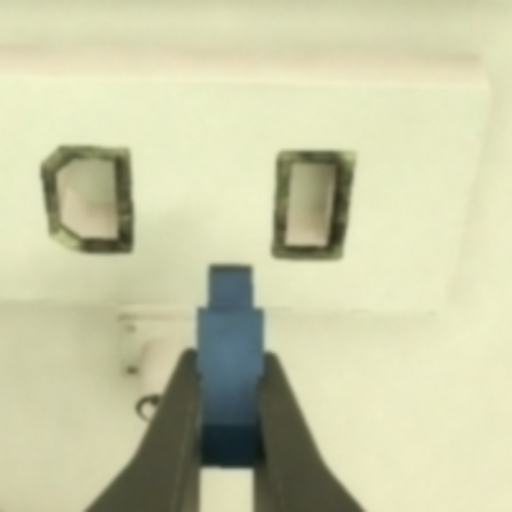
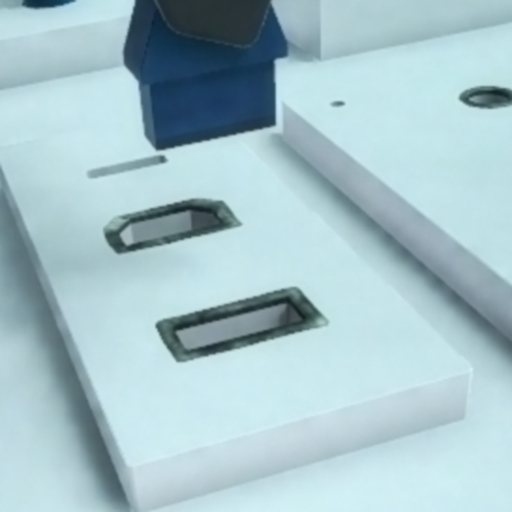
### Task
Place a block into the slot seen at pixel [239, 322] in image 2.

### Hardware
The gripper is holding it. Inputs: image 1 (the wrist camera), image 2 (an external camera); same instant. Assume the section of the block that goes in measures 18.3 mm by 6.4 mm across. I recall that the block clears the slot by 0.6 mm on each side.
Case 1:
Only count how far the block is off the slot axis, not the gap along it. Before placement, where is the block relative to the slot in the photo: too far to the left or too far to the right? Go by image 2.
It's too far to the left.

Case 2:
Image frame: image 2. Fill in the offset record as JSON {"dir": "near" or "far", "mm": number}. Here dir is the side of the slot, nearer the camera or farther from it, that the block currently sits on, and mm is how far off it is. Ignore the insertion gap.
{"dir": "far", "mm": 12.8}

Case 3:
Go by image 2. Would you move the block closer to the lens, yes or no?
Yes

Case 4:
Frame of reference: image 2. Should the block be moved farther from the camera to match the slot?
No
